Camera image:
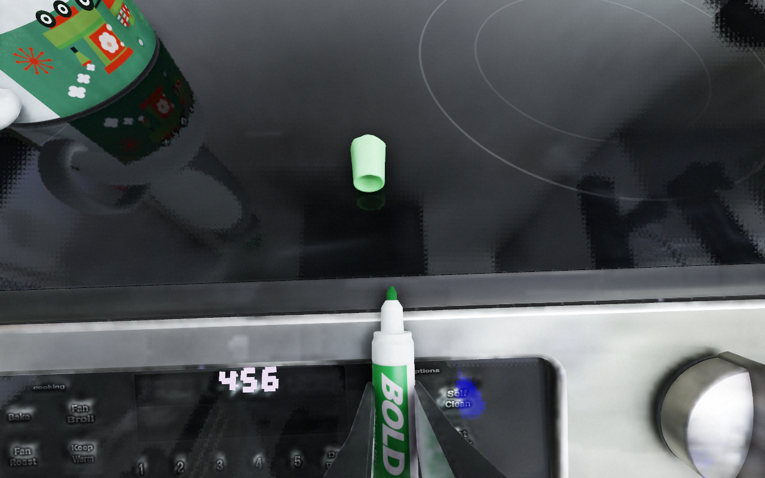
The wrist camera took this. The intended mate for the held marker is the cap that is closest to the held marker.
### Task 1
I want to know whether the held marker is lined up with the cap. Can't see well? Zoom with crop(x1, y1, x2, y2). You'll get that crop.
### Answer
crop(260, 140, 520, 400)
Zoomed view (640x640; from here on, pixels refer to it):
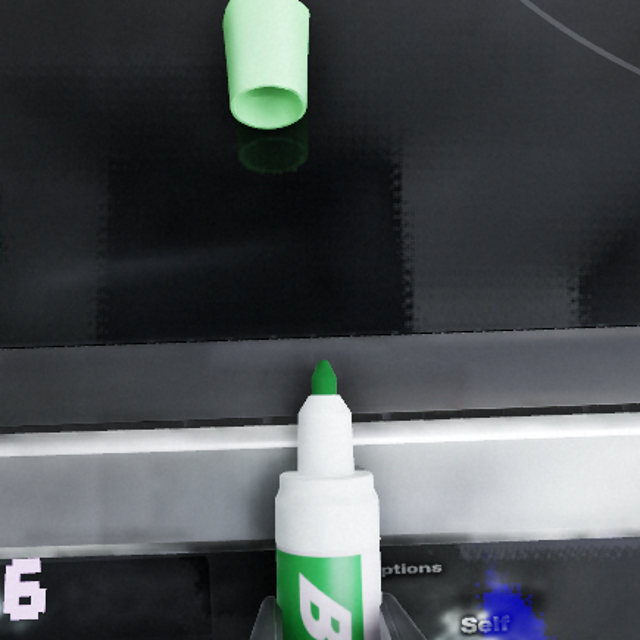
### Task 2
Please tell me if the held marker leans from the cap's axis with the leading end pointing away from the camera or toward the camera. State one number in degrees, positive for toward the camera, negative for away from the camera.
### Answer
12.5
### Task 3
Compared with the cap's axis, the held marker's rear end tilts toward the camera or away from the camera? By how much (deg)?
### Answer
12.5 deg away
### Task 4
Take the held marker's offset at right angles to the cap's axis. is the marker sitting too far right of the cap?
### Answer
yes
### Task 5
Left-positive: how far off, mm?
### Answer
-8.1 mm
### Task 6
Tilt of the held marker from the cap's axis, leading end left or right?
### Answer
Right
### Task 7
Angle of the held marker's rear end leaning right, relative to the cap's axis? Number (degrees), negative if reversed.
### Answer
-1.7
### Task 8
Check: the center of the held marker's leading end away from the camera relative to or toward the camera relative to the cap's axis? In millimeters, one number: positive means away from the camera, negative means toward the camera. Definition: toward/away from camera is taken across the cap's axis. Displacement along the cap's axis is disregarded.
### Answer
1.6
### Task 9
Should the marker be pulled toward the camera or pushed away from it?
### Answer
pulled
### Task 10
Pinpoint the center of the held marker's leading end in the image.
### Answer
(323, 360)
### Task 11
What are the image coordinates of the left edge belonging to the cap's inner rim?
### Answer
(233, 109)
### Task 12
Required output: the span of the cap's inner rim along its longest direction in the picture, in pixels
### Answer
69
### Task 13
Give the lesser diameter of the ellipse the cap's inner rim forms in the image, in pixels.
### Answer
40
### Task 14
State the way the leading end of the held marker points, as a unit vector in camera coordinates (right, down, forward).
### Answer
[-0.02, -0.98, 0.20]
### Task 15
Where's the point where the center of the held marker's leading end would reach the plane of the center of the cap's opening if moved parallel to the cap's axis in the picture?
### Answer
(308, 110)
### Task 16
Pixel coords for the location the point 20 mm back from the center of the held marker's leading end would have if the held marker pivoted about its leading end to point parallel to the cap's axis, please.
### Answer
(330, 479)
